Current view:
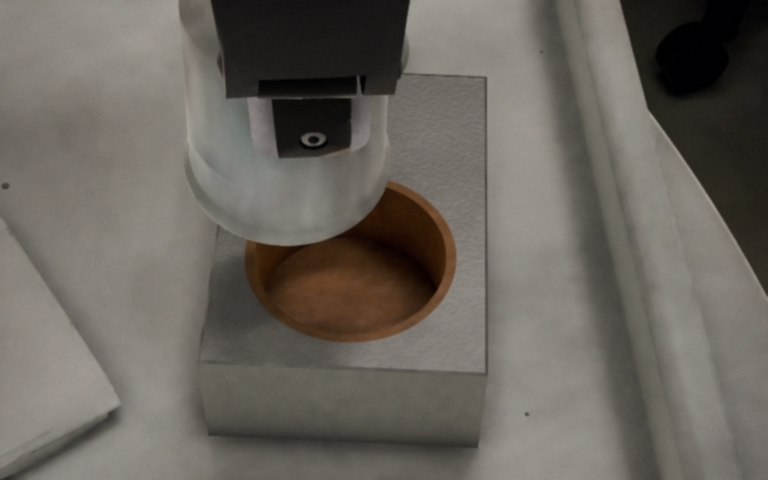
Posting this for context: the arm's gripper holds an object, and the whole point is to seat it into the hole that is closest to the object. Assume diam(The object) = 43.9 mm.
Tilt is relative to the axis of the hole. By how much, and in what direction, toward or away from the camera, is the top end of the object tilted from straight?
5° toward the camera
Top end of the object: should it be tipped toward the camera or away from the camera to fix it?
away
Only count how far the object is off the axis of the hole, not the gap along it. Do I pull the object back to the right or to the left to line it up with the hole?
right
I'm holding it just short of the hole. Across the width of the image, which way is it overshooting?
To the left.
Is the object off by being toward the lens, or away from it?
Toward the lens, 0.8 mm.
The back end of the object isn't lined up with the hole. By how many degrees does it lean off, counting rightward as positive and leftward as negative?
+2°
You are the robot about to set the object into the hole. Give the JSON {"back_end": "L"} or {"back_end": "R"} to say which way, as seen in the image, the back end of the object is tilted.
{"back_end": "R"}
